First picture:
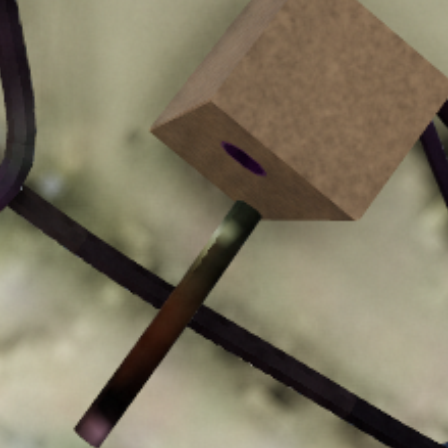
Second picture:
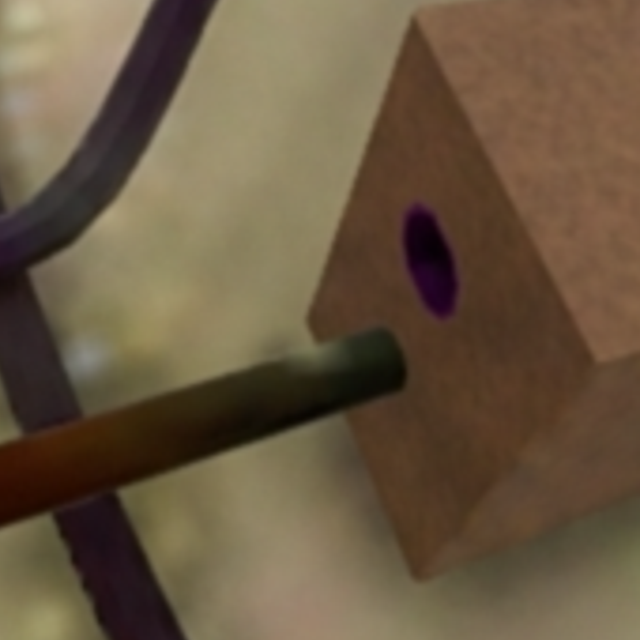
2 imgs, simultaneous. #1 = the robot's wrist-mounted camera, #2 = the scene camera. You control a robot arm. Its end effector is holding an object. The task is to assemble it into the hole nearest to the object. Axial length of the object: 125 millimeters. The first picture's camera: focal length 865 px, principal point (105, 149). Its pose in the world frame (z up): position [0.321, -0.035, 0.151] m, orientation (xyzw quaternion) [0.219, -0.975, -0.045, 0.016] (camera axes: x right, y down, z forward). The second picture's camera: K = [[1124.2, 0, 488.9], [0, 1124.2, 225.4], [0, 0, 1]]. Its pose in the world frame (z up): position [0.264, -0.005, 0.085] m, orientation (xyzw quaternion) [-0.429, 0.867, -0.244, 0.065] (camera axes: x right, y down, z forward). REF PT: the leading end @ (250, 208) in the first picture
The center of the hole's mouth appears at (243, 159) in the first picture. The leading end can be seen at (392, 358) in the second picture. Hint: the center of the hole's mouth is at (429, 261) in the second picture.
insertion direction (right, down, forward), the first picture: [0.61, -0.77, 0.16]

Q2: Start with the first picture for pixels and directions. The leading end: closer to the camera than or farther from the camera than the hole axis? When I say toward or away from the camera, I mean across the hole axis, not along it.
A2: farther

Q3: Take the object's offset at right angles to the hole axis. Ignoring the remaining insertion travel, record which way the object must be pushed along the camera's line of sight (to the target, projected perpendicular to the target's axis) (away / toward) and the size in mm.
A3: Toward, 2.7 mm
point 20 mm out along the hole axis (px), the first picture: (170, 255)
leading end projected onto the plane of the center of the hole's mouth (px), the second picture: (457, 339)

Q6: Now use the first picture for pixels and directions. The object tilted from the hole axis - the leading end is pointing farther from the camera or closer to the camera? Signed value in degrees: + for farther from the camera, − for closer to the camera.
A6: 0

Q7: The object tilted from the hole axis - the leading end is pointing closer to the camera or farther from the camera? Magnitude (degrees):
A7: 0°
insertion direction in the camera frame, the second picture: [0.86, -0.21, 0.46]
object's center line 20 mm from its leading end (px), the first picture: (178, 304)
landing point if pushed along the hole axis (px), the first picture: (269, 183)
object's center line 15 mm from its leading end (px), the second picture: (190, 417)

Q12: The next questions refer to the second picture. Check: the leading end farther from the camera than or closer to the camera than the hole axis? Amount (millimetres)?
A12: 1.2 mm closer
